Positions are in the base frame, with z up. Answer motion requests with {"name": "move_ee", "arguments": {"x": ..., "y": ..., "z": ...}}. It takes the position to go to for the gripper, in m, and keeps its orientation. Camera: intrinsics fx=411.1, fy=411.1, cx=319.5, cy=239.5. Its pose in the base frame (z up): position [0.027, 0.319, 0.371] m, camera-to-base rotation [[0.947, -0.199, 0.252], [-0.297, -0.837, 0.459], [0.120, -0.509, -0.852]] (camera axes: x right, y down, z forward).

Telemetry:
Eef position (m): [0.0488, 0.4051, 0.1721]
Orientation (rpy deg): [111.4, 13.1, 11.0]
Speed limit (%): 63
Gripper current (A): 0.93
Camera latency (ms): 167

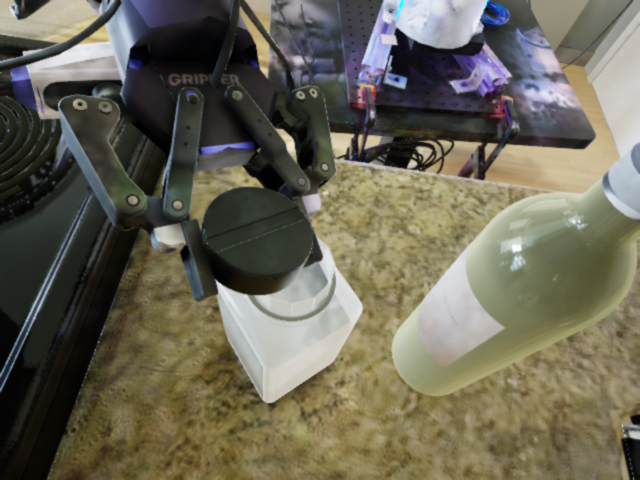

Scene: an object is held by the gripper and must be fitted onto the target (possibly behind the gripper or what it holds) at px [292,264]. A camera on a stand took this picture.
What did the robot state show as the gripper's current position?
[0.0488, 0.4051, 0.1721]
